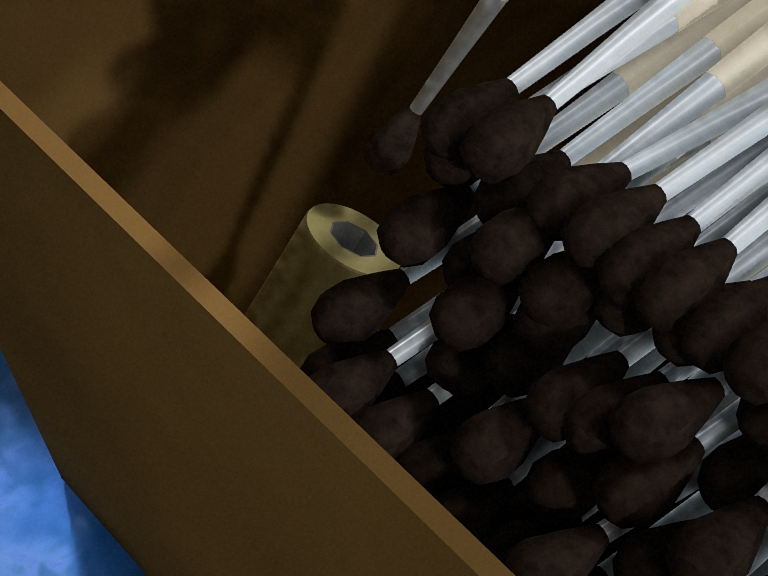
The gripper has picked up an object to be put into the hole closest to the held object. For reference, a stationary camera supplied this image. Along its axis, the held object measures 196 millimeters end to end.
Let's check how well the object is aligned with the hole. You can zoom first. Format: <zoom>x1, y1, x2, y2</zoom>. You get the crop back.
<zoom>280, 50, 580, 350</zoom>
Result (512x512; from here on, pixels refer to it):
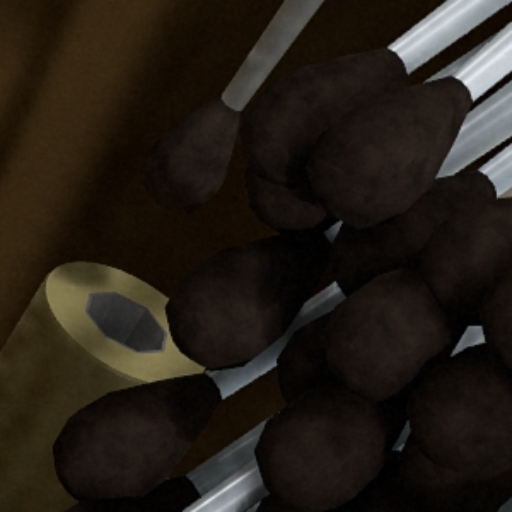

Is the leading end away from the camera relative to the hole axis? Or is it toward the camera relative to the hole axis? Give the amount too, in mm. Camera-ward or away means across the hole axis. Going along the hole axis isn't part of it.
Away, 5 mm

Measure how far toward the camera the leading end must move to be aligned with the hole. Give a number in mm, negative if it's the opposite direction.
5

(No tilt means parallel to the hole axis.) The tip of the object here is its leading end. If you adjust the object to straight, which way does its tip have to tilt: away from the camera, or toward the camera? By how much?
Away from the camera, 3 degrees

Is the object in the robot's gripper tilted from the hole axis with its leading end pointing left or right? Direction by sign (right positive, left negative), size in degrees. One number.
-3

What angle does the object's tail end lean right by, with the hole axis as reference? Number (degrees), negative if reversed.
3

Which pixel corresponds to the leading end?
(162, 200)

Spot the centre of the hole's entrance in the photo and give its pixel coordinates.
(126, 322)

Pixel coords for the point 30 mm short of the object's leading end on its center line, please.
(267, 52)

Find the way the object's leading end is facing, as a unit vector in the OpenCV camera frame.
[-0.53, 0.71, 0.46]

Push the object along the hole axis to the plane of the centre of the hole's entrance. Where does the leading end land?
(106, 291)
